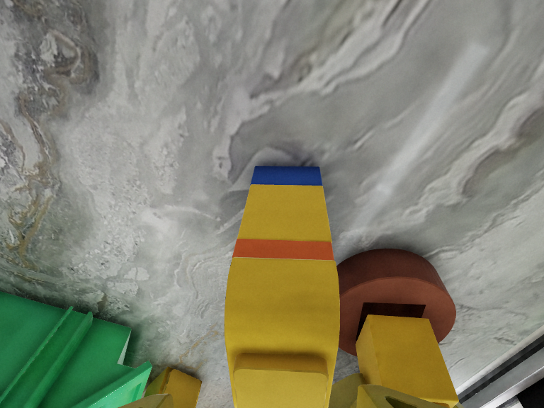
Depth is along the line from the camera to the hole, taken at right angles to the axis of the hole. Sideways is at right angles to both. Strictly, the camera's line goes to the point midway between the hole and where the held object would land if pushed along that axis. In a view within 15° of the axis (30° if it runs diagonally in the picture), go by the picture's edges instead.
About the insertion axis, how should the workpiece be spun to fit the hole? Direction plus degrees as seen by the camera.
CCW 3°

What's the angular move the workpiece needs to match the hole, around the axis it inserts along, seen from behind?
3 degrees counterclockwise

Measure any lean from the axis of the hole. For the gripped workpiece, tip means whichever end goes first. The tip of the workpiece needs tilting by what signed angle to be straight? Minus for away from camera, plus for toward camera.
-7°

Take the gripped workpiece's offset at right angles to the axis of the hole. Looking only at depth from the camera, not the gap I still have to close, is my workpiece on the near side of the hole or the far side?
It's on the far side.

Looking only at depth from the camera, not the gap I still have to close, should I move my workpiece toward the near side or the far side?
Toward the near side.

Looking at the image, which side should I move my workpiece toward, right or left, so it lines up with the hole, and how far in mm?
Right, 0.8 mm

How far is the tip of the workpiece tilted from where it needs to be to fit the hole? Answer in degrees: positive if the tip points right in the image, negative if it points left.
+2°

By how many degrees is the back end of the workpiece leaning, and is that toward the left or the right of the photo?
2°, toward the left.

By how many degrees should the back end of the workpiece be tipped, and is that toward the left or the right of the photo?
2°, toward the right.
